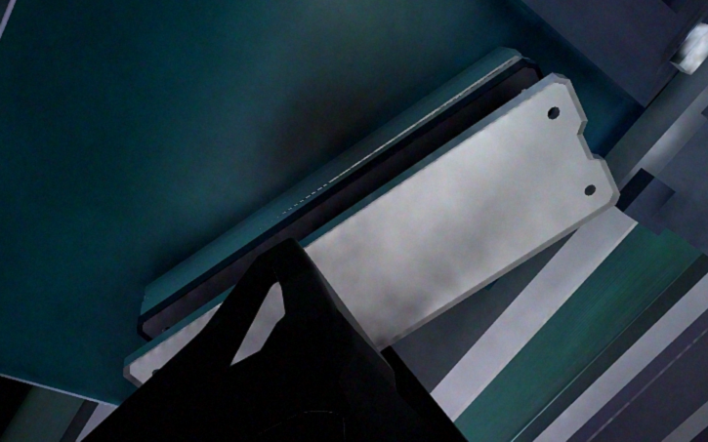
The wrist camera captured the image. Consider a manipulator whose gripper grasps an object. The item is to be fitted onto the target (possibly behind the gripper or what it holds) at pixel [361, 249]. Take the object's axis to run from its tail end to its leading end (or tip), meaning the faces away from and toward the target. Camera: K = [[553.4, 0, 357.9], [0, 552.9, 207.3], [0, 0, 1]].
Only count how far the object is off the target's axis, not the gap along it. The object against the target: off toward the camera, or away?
toward the camera

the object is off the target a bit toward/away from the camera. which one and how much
toward, 0.8 mm

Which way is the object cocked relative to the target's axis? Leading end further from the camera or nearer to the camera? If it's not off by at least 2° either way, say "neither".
neither

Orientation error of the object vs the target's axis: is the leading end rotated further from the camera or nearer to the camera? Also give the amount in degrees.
2° further

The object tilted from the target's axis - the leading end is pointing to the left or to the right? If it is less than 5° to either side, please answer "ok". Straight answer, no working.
ok

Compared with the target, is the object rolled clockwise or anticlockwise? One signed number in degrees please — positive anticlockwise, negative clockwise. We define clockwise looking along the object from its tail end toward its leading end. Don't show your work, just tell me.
0
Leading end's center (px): [370, 277]
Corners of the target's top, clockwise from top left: [130, 326], [534, 55], [589, 173], [226, 402]
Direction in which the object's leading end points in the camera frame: [-0.18, -0.45, 0.87]
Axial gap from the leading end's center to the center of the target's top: 17.9 mm
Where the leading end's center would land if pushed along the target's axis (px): [361, 248]
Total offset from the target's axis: 0.8 mm
